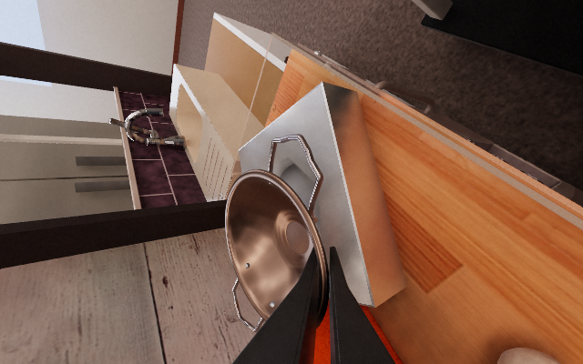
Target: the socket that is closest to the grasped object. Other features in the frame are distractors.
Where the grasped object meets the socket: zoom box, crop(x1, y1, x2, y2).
crop(200, 24, 540, 364)
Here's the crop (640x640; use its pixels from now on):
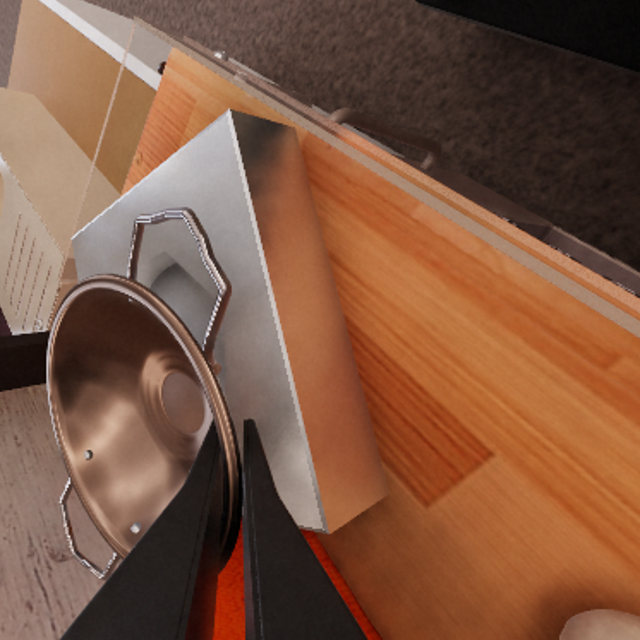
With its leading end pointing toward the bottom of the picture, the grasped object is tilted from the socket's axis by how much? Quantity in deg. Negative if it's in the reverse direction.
-5
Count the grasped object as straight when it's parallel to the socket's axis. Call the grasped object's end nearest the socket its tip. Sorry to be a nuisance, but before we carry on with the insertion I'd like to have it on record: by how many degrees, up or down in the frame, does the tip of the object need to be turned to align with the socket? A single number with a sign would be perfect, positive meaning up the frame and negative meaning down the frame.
-5°
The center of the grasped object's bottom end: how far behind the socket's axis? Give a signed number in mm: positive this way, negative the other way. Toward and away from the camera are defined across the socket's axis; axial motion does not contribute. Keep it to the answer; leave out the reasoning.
-32
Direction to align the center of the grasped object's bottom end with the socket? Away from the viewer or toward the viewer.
away
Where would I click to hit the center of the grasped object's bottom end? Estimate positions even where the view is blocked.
(184, 402)
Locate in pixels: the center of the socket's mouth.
(157, 356)
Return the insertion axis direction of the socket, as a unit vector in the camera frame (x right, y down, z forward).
[0.78, -0.06, 0.62]
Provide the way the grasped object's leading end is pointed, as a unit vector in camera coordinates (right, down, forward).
[0.76, -0.15, 0.64]
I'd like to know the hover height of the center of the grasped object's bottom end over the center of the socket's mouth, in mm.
15
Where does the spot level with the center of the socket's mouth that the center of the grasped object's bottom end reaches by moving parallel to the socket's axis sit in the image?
(214, 394)
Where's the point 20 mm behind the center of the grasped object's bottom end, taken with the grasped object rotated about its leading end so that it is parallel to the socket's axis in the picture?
(139, 414)
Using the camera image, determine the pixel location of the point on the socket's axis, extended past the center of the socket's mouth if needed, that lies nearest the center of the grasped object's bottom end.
(129, 361)
